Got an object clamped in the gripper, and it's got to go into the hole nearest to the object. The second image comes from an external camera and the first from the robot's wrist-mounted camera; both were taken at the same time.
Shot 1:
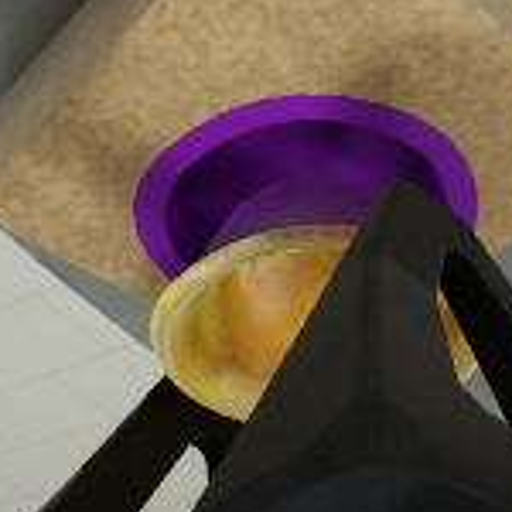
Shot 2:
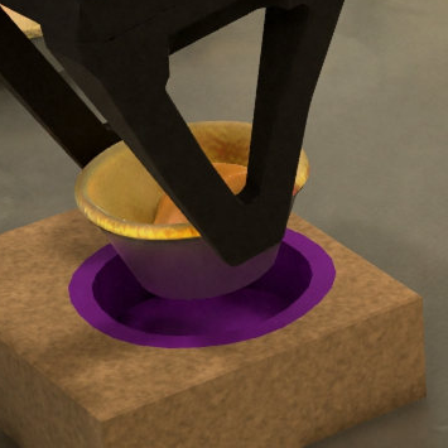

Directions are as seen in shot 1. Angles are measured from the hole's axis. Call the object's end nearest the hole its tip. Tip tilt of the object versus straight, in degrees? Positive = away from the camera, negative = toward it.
+5°

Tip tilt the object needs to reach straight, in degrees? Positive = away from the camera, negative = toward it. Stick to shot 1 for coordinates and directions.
-5°

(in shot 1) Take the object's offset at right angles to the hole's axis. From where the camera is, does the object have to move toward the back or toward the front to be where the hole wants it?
front
